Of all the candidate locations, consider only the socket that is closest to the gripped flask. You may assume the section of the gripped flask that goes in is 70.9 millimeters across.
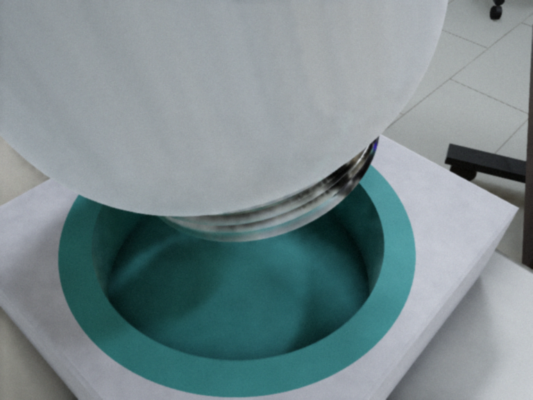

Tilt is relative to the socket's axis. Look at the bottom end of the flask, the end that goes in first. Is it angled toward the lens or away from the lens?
away
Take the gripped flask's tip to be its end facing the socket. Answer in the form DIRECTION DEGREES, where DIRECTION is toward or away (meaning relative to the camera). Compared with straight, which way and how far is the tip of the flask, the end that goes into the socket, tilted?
away 7.0
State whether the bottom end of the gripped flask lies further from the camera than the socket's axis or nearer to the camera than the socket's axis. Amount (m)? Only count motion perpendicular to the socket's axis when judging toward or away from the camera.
Further, 0.0175 m
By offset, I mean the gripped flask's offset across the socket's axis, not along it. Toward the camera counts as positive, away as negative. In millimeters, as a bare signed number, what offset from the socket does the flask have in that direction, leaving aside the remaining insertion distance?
-17.5
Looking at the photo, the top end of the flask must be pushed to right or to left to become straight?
right
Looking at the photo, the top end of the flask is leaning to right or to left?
left
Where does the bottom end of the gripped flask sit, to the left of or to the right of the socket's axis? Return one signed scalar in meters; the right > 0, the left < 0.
0.0034
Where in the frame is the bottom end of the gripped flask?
(254, 138)
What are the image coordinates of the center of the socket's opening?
(240, 225)
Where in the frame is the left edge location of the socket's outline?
(95, 224)
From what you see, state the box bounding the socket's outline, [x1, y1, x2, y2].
[92, 134, 384, 360]
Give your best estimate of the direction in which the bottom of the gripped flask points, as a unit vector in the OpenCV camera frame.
[0.22, 0.58, 0.78]
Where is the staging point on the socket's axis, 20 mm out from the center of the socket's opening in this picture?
(239, 166)
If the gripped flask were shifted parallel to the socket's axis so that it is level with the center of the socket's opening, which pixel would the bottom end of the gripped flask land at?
(253, 177)
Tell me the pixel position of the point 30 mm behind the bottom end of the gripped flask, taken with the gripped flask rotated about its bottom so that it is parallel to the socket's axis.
(256, 29)
